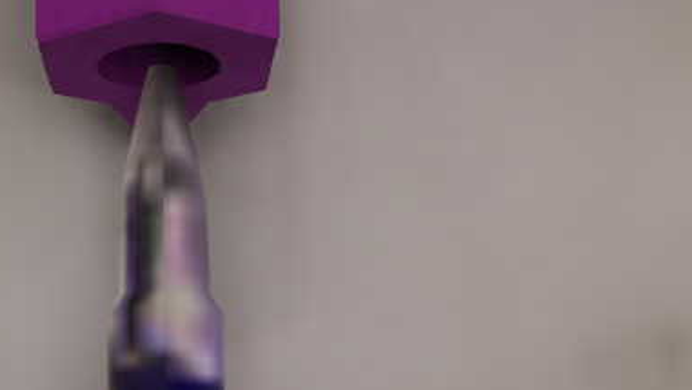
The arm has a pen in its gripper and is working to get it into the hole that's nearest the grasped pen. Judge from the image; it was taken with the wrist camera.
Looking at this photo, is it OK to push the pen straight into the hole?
Not yet. Shift the pen 1.7 mm to the far side. Then push it straight in.
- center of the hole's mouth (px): (158, 68)
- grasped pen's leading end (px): (161, 68)
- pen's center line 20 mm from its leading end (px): (165, 255)

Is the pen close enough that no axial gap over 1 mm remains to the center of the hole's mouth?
yes
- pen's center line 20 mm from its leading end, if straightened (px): (163, 254)
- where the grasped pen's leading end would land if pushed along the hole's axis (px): (161, 61)
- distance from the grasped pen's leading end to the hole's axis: 1.8 mm
